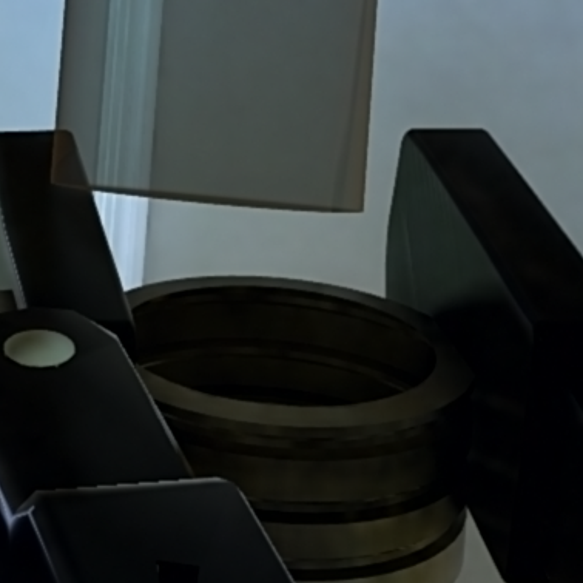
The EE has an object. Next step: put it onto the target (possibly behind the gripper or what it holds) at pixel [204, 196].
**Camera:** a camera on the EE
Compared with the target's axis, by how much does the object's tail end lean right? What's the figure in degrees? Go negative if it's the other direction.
+2
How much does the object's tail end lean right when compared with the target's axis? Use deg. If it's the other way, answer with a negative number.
+2
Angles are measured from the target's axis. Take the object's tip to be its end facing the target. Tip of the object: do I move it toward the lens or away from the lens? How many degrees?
Away from the lens, 15°
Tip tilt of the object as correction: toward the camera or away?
As correction, the tip should be tilted 15° away from the camera.
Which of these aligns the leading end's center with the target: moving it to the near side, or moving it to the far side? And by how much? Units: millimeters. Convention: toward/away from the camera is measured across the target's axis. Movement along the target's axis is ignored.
Can't tell exactly from this view: somewhere between 2.0 mm to the near side and 9.0 mm to the far side. I'd look again from closer, or from another side.
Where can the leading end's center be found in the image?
(273, 341)
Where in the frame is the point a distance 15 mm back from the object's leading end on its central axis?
(265, 516)
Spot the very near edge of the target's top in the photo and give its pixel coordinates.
(200, 203)
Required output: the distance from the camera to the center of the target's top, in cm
15.8 cm
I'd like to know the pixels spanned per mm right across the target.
12.6
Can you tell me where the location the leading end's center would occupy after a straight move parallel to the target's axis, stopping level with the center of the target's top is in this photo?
(283, 203)
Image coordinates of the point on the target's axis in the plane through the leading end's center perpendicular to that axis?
(194, 332)
